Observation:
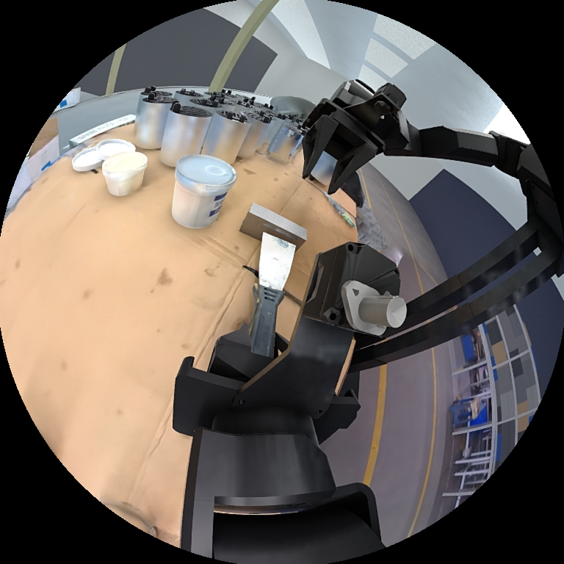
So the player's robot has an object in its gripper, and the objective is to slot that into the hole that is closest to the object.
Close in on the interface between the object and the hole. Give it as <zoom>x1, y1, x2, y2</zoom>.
<zoom>200, 160, 390, 350</zoom>
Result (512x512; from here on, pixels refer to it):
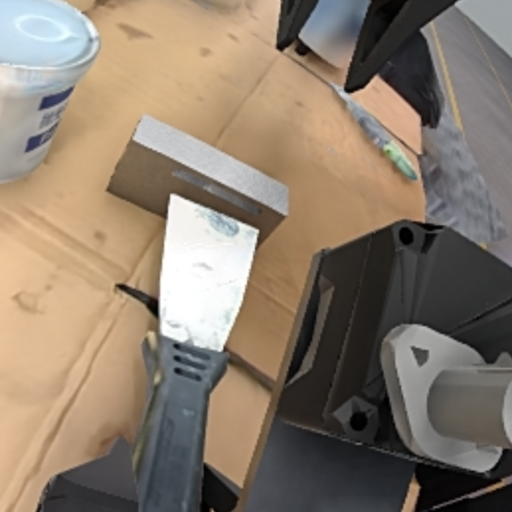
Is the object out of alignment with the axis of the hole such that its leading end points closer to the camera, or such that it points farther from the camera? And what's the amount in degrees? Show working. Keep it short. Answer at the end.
Leading end at [215, 212]
50 mm back along its center line: [202, 275]
If it were straight, that would be at [202, 282]
The difference has a component of 6.7 px closer to the camera
At about 1.44 px/mm, that's 6.7 / 1.44 = 4.7 mm
Its back end leans asin(4.7 / 50) = 5° that way, so its leading end points farther from the camera
Final answer: 5 deg farther
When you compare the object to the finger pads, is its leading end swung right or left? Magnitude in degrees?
1 deg right
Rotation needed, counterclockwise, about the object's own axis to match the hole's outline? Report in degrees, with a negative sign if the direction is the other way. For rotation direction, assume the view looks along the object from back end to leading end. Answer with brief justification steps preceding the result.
Across its leading end, its midline runs from [170, 193] to [258, 230]
Matched to the hole, that would run from [172, 190] to [256, 233]
So it's rolled about 6° counterclockwise
Final answer: -6
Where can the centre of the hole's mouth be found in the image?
[218, 191]
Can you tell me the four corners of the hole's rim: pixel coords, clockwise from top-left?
[175, 166], [263, 210], [257, 216], [171, 173]
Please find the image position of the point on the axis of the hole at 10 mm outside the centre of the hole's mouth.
[216, 203]
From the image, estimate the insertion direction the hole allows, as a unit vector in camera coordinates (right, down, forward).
[0.11, -0.80, 0.59]
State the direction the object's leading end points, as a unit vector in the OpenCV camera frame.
[0.11, -0.74, 0.67]
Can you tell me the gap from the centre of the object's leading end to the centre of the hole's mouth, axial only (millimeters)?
17.8
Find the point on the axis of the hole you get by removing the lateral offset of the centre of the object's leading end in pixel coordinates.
[214, 212]
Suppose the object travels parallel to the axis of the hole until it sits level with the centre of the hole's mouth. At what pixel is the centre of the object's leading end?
[219, 191]
